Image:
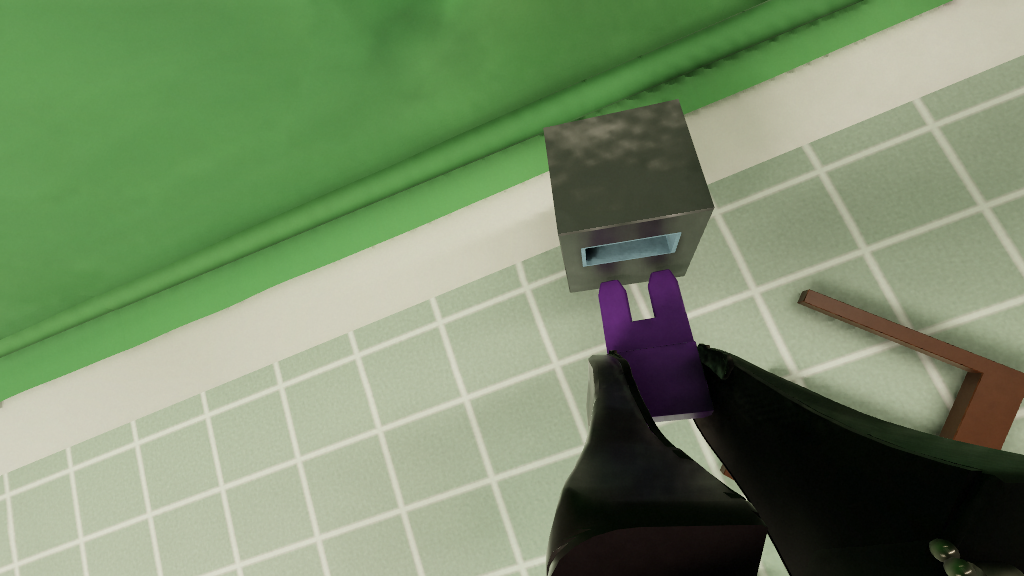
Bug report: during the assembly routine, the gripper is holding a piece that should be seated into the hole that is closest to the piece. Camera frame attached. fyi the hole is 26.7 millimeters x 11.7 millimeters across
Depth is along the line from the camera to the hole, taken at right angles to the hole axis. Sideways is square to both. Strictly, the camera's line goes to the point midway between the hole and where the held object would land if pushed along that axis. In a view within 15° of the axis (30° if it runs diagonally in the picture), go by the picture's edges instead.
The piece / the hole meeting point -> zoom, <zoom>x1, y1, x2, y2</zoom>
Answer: <zoom>490, 180, 790, 480</zoom>
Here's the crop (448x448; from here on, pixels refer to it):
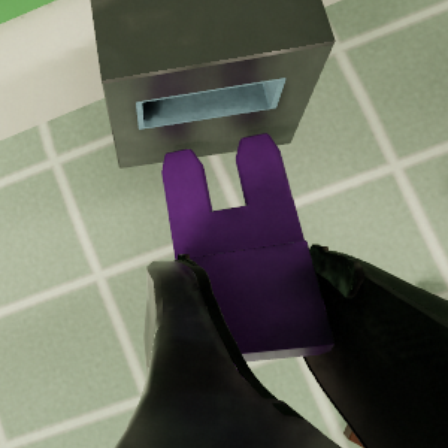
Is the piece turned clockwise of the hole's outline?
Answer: No.
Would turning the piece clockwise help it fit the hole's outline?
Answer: Yes.
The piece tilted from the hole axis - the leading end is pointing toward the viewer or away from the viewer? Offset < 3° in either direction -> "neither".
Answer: Away
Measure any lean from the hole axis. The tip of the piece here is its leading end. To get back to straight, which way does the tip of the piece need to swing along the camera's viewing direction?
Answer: Toward the camera
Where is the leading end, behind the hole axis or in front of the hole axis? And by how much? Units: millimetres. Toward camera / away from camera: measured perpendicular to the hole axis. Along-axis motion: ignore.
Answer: 16.7 mm behind
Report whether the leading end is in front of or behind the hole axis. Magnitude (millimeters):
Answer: 16.7 mm behind
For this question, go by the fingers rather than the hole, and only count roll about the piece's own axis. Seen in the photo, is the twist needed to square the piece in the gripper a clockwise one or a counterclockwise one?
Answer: It's a clockwise twist.
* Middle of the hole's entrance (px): (207, 105)
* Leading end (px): (215, 145)
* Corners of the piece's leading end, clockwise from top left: (162, 152), (270, 130), (270, 138), (165, 159)
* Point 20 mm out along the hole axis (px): (227, 195)
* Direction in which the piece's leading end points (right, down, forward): [-0.04, -0.88, 0.46]
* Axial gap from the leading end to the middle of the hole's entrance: 2.1 mm
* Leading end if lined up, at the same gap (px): (209, 114)
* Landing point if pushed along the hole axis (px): (213, 137)
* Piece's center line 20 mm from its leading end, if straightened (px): (233, 228)
